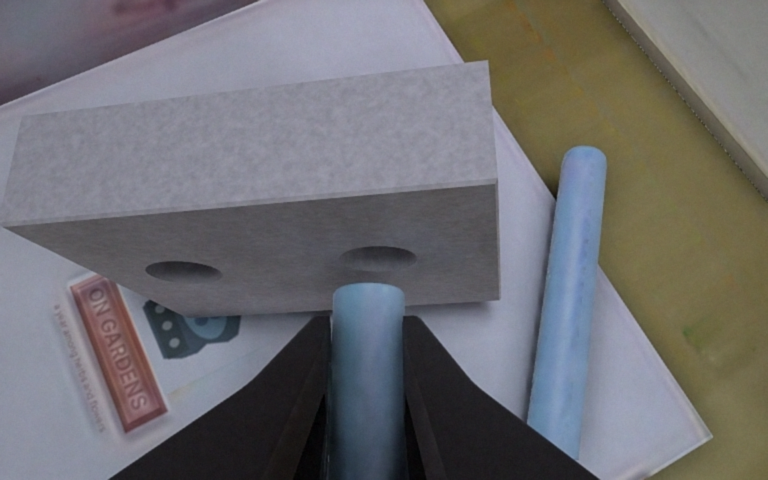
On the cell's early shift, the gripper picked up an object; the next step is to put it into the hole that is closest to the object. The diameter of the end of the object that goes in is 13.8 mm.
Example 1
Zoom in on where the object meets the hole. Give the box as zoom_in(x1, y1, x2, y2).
zoom_in(200, 160, 520, 480)
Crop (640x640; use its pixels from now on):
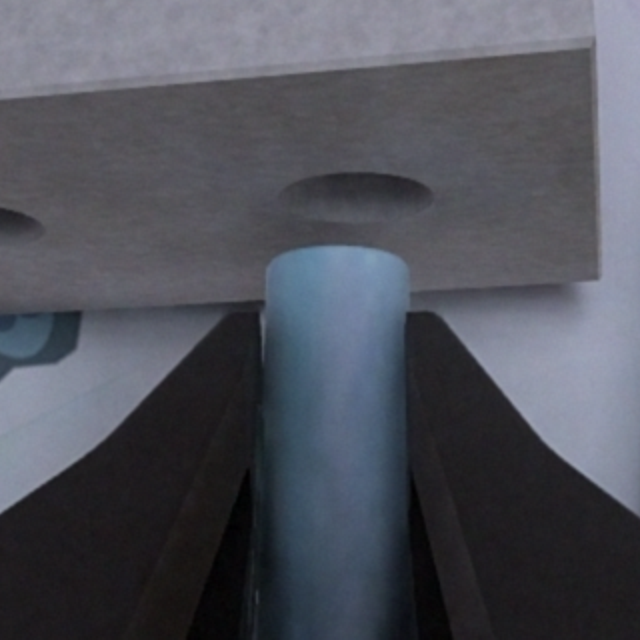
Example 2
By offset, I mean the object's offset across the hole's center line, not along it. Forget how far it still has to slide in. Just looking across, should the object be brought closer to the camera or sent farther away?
closer
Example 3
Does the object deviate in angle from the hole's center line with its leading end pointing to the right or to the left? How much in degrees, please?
Right, 1°
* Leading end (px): (338, 265)
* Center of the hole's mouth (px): (356, 199)
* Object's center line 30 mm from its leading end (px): (335, 593)
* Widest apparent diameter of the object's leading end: 142 px
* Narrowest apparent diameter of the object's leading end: 40 px
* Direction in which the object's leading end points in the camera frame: [0.00, -0.93, 0.36]
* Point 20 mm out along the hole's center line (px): (357, 410)
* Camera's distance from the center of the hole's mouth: 11.9 cm
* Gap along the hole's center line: 5 mm
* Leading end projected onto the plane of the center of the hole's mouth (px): (337, 213)
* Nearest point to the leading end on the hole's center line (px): (356, 253)
